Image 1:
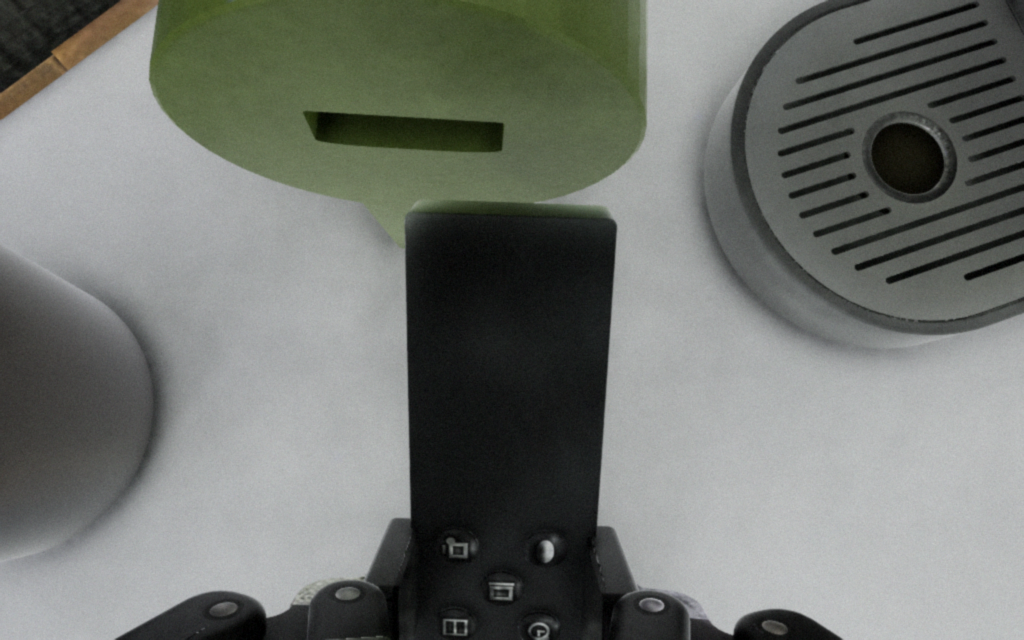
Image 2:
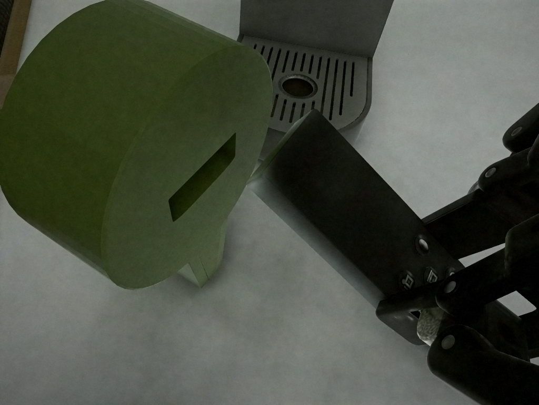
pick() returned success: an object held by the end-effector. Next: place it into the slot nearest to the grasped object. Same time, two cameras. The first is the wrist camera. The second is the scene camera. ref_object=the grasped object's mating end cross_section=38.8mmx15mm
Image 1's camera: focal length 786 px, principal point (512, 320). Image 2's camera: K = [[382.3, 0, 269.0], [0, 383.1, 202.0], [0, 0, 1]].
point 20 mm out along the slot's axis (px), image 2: (250, 202)
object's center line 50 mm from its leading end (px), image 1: (505, 443)
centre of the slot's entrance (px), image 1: (406, 133)
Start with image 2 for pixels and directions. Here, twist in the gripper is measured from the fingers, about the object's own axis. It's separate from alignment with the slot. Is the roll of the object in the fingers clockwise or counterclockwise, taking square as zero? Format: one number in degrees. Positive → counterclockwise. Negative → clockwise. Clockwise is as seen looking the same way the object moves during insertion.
1
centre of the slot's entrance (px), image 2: (205, 177)
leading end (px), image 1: (511, 207)
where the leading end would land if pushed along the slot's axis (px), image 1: (515, 118)
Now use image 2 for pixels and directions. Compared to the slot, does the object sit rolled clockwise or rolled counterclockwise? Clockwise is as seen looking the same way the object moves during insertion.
counterclockwise
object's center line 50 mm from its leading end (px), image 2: (366, 233)
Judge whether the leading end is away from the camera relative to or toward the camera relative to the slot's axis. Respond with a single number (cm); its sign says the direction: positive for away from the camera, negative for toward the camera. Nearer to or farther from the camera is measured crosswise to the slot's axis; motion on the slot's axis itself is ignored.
0.48
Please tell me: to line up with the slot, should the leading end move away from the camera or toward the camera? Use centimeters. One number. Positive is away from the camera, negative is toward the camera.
-0.48
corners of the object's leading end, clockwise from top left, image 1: (415, 197), (610, 203), (618, 218), (403, 212)
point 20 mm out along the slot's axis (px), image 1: (400, 227)
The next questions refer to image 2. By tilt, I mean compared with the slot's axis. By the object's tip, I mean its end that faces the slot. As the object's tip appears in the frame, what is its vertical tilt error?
Tip tilted up
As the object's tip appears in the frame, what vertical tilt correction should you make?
Tip tilted down
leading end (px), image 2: (279, 144)
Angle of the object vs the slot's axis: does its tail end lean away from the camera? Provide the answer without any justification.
yes
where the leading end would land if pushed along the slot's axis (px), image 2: (239, 124)
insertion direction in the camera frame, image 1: [0.04, -0.98, 0.19]
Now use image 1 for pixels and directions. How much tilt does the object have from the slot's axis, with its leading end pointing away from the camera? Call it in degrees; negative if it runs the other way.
-30
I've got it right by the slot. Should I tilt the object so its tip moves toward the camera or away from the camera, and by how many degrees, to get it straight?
Tip away from the camera, 30°
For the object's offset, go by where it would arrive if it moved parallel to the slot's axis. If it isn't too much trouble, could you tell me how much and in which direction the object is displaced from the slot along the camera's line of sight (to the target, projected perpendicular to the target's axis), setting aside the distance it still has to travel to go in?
11.2 mm toward the camera
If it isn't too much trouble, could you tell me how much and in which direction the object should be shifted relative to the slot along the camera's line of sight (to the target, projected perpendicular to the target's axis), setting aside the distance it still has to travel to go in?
11.2 mm away from the camera
